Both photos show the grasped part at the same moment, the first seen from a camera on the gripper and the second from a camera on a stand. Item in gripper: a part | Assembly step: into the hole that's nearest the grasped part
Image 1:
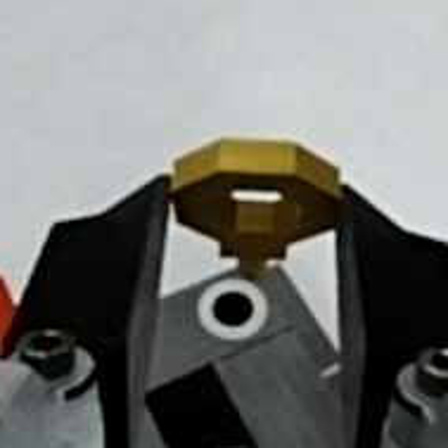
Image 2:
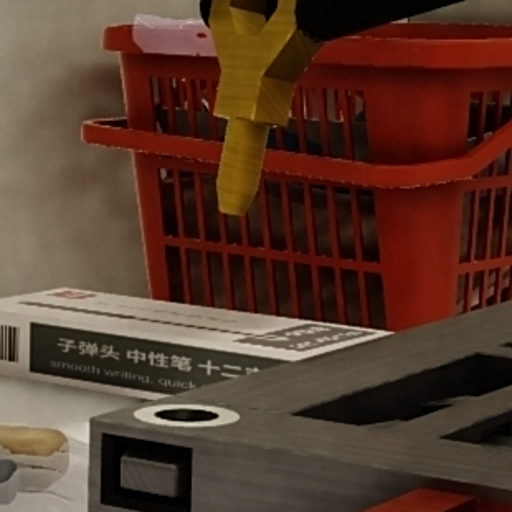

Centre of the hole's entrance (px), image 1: (232, 308)
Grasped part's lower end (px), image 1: (252, 273)
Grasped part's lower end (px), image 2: (231, 214)
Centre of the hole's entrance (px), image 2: (186, 415)
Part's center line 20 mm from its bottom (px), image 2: (257, 77)
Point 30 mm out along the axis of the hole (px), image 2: (191, 205)
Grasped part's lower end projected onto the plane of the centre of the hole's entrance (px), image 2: (226, 405)
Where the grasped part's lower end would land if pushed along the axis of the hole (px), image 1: (249, 344)

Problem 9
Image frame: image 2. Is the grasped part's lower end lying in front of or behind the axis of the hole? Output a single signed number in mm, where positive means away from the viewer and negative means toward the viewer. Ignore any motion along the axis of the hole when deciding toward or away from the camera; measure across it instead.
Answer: 7.5

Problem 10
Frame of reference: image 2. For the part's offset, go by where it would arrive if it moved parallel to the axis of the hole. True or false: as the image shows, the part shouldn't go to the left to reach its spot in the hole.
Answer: False

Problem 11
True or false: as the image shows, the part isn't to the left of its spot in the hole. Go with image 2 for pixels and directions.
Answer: True

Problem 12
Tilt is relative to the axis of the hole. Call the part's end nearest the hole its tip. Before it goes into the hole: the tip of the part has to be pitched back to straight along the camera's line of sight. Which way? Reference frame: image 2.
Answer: Away from the lens
